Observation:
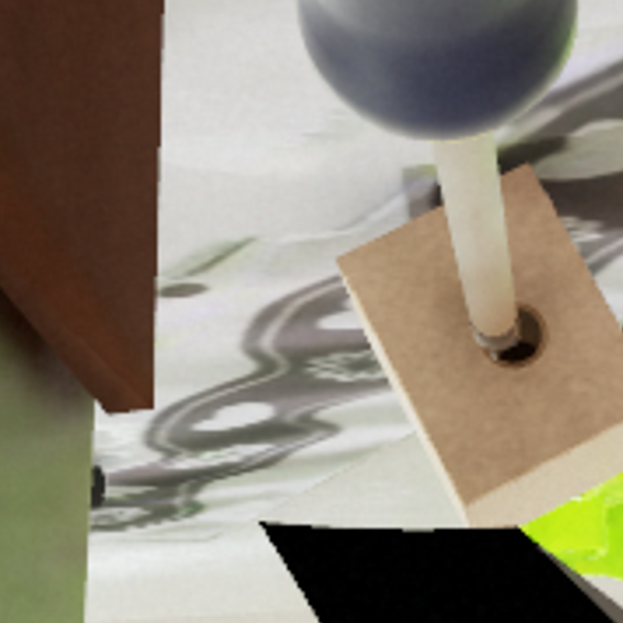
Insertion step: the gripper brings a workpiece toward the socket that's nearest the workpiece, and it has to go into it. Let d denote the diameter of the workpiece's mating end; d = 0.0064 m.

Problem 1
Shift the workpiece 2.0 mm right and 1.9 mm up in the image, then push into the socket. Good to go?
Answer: Yes. It's already straight, so go ahead.
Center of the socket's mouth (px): [513, 335]
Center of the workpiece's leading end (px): [499, 347]
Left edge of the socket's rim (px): [485, 335]
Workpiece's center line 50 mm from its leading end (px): [479, 235]
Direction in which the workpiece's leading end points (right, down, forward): [0.00, 0.33, 0.95]
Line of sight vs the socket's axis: 15°
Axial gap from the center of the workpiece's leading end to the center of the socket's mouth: 0.7 mm
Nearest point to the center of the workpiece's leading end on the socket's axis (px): [513, 333]
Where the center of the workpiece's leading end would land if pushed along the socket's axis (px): [499, 348]
